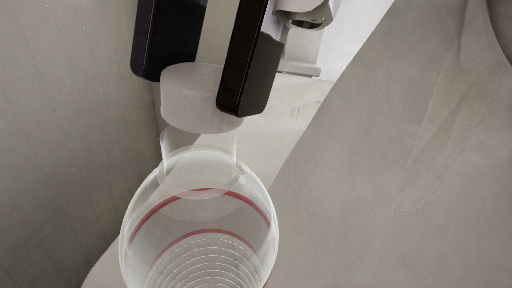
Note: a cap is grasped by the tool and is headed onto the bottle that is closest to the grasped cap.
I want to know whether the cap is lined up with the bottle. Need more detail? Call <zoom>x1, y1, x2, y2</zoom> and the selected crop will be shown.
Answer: <zoom>110, 40, 290, 220</zoom>
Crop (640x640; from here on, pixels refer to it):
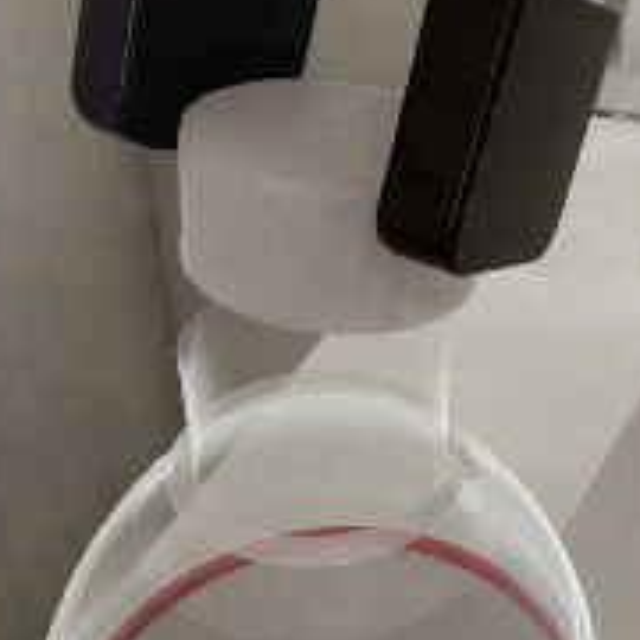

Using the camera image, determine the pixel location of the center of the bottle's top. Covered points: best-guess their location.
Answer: [323, 448]

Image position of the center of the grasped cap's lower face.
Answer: [334, 256]

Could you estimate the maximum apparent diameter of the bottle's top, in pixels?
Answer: 305 px

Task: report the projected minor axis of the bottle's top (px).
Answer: 186 px

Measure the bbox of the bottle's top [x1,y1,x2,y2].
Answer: [166, 368, 470, 555]

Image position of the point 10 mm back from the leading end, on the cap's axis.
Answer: [341, 157]

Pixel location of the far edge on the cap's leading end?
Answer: [331, 197]

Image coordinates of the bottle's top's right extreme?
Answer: [469, 440]

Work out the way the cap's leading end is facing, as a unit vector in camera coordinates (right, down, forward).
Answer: [-0.18, 0.82, 0.55]

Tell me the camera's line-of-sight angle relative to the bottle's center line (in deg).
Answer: 51°

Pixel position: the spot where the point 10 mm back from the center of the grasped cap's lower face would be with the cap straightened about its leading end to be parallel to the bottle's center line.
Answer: [331, 155]

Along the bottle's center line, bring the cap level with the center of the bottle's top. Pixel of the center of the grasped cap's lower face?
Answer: [339, 398]

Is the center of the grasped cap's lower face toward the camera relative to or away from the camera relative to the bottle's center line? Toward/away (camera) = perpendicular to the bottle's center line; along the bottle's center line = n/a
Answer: Away

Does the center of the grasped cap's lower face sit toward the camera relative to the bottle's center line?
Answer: No

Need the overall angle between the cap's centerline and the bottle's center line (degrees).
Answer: 5°
